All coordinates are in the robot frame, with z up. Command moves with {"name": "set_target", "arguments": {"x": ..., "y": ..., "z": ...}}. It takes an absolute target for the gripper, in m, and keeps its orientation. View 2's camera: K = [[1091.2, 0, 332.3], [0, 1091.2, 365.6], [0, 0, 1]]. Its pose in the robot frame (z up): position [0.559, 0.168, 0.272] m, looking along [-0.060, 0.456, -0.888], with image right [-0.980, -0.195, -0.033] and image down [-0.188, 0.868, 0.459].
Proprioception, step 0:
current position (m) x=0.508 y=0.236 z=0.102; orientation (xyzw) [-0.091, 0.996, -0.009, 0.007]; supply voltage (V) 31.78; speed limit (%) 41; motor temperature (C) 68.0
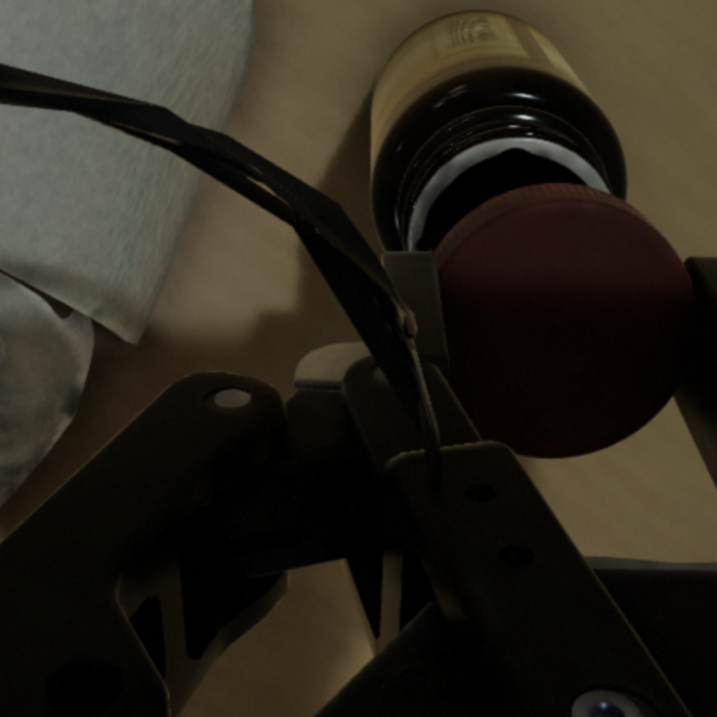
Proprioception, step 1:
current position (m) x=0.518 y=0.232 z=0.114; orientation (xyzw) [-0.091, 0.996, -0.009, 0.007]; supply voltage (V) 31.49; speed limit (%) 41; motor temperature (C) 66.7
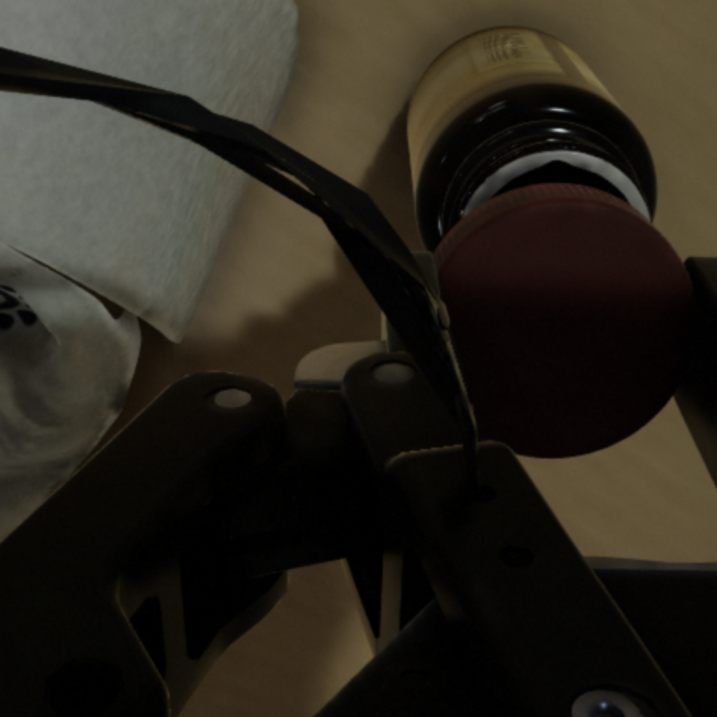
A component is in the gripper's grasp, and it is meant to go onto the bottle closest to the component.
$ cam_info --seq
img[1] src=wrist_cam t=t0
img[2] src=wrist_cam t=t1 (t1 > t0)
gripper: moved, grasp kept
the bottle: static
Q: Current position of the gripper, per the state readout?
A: x=0.518 y=0.232 z=0.114

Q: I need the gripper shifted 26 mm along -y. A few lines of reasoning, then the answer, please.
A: Now at x=0.518 y=0.232 z=0.114
Move by x=0.000 y=-0.026 z=0.000
x: 0.518 + 0.000 = 0.518
y: 0.232 - 0.026 = 0.206
z: 0.114 + 0.000 = 0.114
Final answer: {"name": "set_target", "arguments": {"x": 0.518, "y": 0.206, "z": 0.114}}

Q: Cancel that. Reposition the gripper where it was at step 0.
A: {"name": "set_target", "arguments": {"x": 0.508, "y": 0.236, "z": 0.102}}
